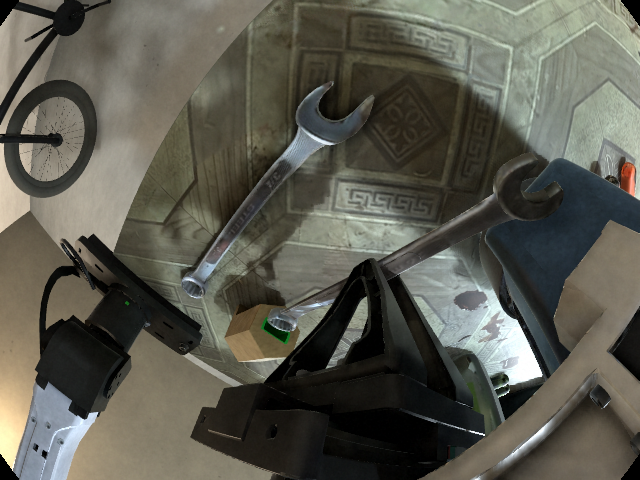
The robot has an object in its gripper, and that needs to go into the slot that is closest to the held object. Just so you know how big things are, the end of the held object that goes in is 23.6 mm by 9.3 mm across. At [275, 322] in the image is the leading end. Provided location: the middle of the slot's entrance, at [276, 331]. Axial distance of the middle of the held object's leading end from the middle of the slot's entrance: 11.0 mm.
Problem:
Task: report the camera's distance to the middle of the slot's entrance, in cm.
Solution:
23.5 cm
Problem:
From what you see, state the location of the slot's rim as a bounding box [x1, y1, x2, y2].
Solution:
[263, 318, 288, 343]
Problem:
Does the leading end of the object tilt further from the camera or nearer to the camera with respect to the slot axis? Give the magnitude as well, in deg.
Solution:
3° further
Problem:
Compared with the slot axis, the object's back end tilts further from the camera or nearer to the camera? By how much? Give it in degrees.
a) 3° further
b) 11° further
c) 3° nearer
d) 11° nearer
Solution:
c
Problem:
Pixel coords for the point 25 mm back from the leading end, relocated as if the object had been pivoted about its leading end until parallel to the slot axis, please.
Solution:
[293, 316]
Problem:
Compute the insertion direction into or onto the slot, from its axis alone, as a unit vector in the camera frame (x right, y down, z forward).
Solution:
[-0.68, 0.42, 0.61]
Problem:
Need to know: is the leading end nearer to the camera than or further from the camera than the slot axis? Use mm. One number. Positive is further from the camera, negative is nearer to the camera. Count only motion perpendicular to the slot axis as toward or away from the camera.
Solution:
-6.1
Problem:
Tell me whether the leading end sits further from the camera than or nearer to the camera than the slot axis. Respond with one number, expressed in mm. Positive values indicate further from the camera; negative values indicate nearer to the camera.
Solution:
-6.1
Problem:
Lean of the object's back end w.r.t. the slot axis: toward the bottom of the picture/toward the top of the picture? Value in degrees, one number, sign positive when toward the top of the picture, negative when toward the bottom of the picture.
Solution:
2
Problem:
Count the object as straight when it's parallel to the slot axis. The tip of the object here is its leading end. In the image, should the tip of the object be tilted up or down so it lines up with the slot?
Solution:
up
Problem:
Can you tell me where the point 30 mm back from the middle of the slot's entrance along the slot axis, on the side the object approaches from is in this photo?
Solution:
[297, 324]
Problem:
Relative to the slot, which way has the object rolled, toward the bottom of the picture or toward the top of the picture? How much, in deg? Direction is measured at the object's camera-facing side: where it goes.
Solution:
4° down
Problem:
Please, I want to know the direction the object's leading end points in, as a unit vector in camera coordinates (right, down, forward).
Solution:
[-0.63, 0.44, 0.64]
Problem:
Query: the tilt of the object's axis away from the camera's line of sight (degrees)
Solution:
33
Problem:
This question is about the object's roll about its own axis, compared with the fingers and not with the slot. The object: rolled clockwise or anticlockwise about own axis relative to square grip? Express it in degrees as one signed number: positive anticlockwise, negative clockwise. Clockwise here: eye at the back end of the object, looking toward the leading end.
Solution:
3
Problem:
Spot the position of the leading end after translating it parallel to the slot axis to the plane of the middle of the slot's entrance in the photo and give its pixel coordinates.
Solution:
[268, 325]
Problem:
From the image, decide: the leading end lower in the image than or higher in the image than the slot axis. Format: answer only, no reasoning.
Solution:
higher
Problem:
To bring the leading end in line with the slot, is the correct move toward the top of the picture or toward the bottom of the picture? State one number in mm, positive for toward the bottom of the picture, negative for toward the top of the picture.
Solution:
7.0
